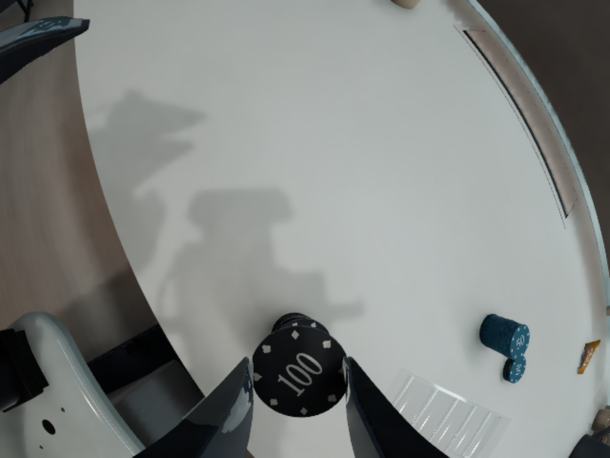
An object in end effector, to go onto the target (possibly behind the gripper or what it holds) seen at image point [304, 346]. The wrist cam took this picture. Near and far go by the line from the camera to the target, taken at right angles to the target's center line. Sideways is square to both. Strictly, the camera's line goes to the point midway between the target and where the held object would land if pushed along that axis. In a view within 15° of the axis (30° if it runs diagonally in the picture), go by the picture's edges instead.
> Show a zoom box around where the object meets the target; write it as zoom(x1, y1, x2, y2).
zoom(130, 228, 360, 458)
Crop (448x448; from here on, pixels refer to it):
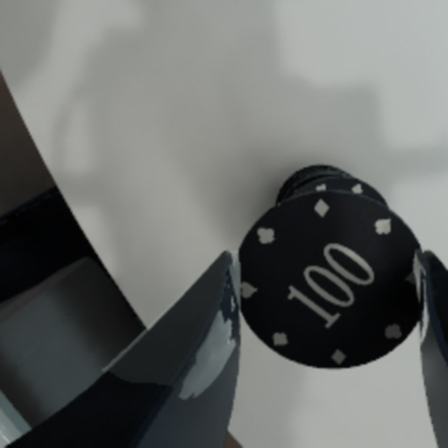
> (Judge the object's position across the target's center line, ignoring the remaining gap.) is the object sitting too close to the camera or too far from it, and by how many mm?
too close to the camera, 18.8 mm
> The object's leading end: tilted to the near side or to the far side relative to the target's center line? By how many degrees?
8 degrees to the far side
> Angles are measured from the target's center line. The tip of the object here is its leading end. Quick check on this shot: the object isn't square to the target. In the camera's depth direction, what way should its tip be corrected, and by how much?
Toward the camera, 8°
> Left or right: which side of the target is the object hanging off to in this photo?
left
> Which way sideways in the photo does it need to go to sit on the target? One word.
right
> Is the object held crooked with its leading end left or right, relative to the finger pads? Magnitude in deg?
Hard to tell from this view: somewhere between 21 degrees left and 8 degrees right. A closer look or another angle would help.
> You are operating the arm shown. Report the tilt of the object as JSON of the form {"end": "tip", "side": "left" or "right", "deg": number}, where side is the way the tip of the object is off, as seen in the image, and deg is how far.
{"end": "tip", "side": "right", "deg": 11}
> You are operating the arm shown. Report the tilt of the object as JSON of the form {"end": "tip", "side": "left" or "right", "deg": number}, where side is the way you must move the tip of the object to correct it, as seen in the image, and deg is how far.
{"end": "tip", "side": "left", "deg": 11}
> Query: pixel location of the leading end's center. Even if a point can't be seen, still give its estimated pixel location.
[331, 281]
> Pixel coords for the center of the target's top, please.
[339, 231]
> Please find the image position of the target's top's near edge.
[309, 185]
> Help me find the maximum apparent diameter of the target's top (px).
111
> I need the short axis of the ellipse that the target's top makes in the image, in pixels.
102
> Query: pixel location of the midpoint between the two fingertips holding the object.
[330, 276]
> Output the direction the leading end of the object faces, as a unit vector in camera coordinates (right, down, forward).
[0.04, 0.17, 0.98]
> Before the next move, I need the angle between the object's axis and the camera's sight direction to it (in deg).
20
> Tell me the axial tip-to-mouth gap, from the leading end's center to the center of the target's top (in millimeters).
76.3
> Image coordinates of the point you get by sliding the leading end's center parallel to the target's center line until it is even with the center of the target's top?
[288, 201]
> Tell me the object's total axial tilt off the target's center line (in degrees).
14
